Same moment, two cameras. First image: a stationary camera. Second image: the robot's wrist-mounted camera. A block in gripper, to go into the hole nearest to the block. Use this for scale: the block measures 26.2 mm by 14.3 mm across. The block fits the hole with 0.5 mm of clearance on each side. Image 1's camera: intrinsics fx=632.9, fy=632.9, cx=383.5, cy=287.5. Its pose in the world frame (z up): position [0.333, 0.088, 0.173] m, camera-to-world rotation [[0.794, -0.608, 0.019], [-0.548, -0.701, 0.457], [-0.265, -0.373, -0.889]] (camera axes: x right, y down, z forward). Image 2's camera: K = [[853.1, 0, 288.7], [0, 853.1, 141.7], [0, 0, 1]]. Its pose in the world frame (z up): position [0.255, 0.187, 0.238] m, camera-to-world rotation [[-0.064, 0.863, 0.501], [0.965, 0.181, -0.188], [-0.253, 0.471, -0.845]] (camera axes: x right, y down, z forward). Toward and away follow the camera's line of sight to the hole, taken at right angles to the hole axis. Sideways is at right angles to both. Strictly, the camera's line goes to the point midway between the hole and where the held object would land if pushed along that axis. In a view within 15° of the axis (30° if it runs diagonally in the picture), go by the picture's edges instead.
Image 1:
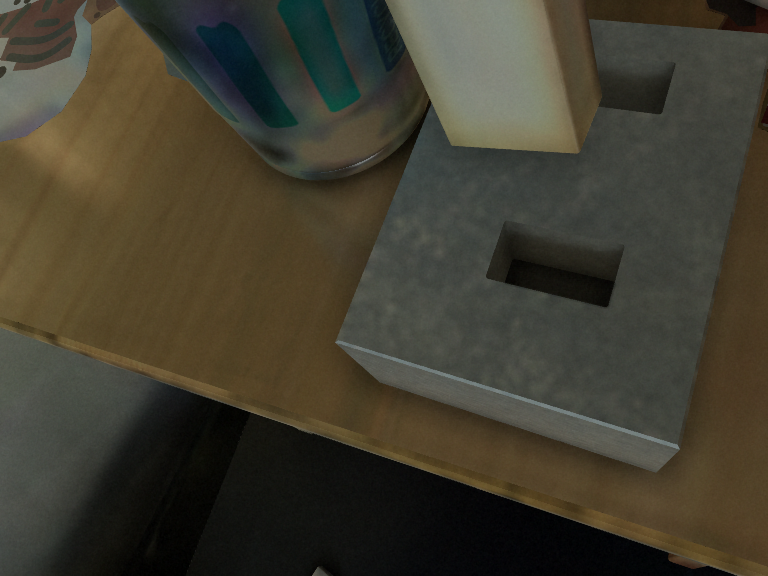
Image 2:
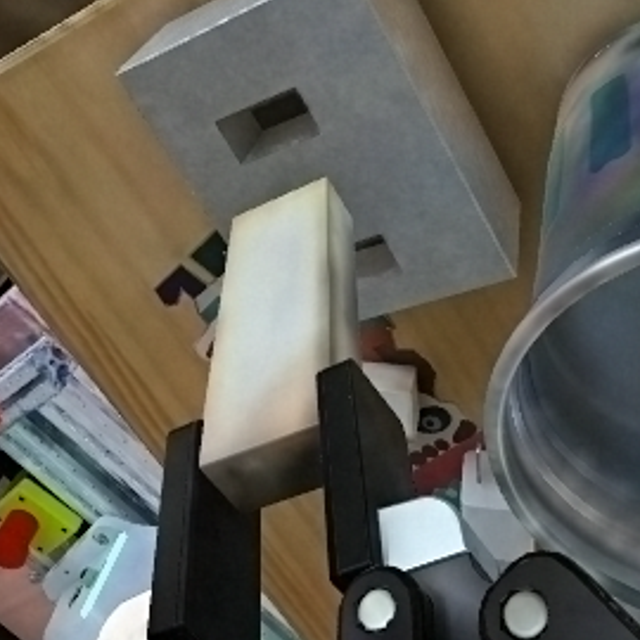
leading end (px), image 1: [524, 122]
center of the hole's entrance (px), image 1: [553, 261]
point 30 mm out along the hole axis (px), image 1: [549, 193]
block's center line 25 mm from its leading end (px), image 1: [489, 12]
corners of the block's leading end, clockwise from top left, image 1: [476, 94], [603, 96], [579, 155], [450, 147]
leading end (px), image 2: [292, 218]
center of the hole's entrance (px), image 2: [267, 127]
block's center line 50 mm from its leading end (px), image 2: [286, 363]
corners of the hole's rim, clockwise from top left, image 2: [213, 121], [295, 86], [322, 133], [241, 166]
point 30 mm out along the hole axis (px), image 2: [233, 183]
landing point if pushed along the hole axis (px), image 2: [319, 159]
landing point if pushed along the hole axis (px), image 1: [532, 199]
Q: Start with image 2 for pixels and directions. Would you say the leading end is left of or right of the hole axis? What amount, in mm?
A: right, 17 mm
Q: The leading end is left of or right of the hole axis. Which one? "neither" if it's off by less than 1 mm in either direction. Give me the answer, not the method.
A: right
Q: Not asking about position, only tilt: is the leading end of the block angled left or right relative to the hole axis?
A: left
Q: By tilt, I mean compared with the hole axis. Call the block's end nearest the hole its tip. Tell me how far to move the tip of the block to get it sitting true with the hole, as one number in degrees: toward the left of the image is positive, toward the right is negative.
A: -12°
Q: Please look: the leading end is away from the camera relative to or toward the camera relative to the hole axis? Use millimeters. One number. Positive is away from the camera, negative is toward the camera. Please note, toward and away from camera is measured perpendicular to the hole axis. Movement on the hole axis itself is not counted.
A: 1
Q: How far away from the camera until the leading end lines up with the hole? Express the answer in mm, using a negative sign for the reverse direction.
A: -1
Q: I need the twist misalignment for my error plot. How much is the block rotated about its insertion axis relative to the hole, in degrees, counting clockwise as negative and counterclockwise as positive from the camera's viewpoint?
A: -2°
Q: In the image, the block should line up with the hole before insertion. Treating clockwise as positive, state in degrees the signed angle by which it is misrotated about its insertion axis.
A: +2°
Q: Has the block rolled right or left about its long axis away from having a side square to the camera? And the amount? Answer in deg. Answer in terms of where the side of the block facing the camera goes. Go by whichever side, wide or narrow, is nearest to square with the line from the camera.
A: left, 30°
